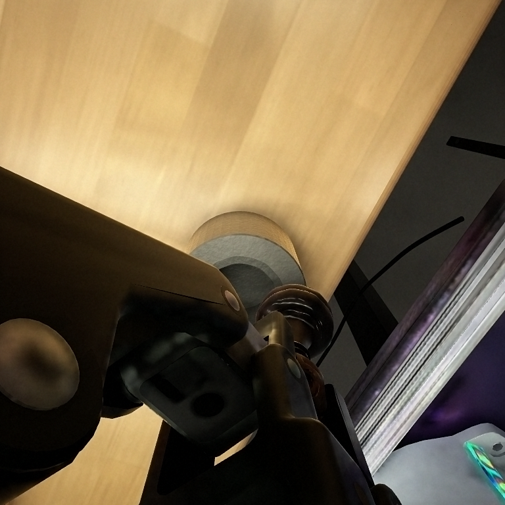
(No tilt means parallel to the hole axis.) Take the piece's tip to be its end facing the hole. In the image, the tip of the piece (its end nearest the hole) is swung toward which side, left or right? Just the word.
right
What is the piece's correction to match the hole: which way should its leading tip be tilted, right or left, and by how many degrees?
Left, 10.0 degrees
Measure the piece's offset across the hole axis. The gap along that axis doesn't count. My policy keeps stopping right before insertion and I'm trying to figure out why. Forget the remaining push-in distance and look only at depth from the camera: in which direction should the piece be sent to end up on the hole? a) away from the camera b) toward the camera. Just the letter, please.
b
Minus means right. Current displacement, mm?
-20.5 mm
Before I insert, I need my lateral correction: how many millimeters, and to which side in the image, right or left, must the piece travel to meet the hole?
20.5 mm, left
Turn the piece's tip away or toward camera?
toward
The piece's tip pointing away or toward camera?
away
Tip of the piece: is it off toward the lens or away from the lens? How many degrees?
Away from the lens, 3.4°
